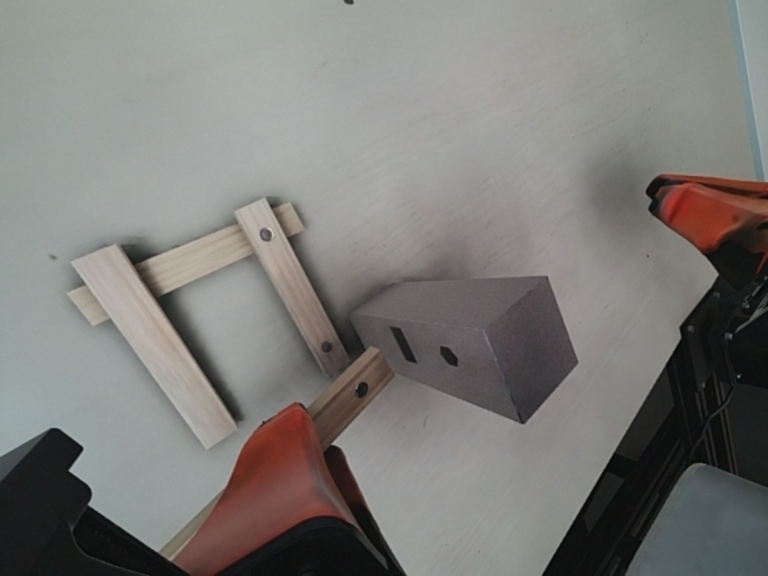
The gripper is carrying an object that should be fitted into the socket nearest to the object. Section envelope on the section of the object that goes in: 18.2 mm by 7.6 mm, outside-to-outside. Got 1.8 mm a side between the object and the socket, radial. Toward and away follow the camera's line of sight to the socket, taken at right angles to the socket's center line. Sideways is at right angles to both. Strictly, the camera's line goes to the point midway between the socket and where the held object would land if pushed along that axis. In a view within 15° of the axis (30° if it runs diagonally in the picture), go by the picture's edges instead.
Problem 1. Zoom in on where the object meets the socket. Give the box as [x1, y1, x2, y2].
[280, 290, 470, 480]
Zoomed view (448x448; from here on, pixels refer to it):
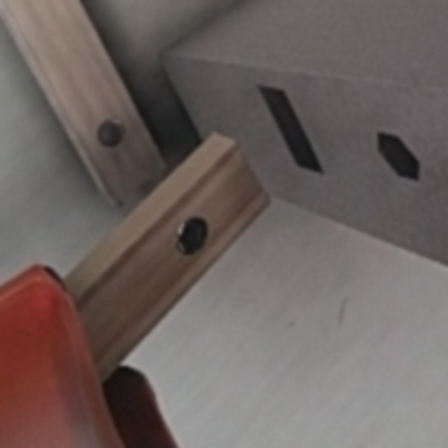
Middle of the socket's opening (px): (290, 129)
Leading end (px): (243, 167)
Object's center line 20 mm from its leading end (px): (175, 237)
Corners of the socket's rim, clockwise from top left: (257, 85), (283, 89), (325, 174), (297, 165)
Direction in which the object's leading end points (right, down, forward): [0.67, -0.59, 0.44]
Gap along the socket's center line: 14.9 mm
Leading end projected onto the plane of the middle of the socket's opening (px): (295, 127)
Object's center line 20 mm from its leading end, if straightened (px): (166, 225)
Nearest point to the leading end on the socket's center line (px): (239, 168)
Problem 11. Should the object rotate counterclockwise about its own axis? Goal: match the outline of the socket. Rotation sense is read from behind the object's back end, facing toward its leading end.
Yes
